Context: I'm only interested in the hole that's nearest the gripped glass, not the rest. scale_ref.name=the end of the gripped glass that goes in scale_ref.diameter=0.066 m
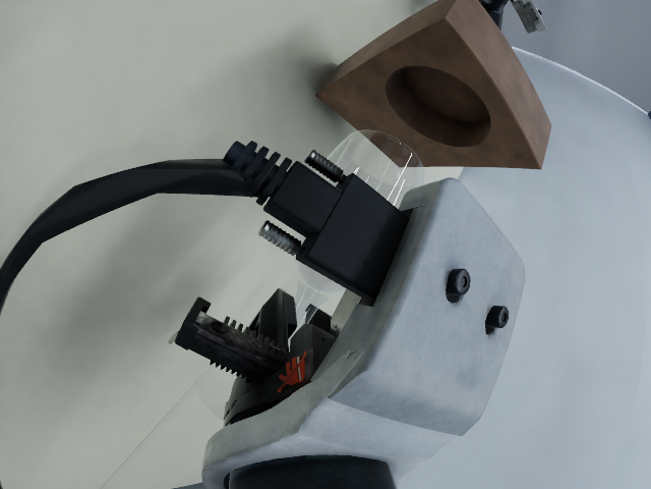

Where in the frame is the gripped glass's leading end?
[384, 160]

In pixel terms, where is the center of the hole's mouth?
[436, 110]

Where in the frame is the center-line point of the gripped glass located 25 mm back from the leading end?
[368, 189]

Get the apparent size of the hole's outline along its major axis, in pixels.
115

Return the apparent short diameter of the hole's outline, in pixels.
66

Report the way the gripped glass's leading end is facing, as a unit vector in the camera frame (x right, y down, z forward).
[0.48, -0.85, 0.21]

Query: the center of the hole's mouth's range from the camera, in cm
18.0 cm

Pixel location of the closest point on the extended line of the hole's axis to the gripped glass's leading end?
[414, 152]

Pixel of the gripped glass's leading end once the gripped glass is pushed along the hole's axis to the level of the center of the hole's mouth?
[405, 123]

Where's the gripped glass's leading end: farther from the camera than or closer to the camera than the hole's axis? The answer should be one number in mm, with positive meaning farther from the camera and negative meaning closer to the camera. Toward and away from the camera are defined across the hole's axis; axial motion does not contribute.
32

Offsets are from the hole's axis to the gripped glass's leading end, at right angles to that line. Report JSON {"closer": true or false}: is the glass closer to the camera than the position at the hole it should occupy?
{"closer": false}

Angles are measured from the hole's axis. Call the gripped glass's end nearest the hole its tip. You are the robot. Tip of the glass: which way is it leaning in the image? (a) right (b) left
b

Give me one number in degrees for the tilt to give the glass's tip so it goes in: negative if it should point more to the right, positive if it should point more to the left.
-2°

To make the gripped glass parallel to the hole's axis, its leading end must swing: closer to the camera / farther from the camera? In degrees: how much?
10° closer

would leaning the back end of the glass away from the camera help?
yes
